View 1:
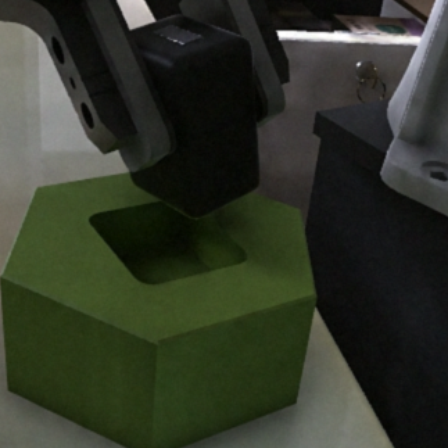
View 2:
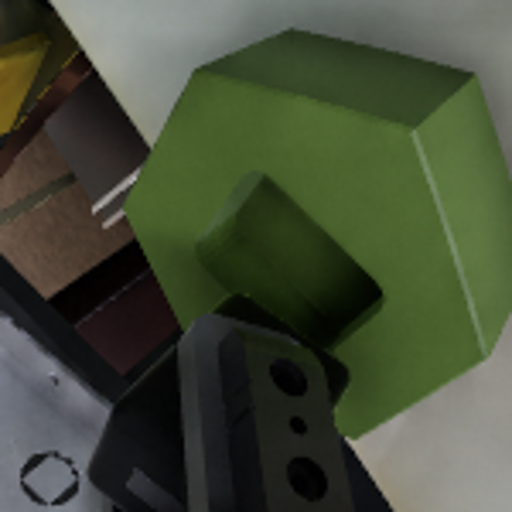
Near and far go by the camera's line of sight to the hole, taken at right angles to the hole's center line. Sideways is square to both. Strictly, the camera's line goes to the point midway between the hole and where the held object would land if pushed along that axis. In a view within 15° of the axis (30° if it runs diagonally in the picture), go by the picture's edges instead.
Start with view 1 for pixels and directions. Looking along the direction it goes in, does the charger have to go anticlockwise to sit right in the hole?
No

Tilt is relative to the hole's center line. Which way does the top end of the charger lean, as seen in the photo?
Left

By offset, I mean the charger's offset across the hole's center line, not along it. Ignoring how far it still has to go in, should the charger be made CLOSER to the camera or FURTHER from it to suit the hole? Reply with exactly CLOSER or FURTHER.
CLOSER

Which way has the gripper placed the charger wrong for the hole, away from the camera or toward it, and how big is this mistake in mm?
Away from the camera, 16.5 mm.

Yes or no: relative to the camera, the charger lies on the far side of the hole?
Yes

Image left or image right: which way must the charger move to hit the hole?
Image left

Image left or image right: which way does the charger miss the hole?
Image right

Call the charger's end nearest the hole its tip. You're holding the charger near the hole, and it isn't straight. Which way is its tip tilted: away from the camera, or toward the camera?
away

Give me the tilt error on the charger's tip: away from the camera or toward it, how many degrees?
Away from the camera, 3°
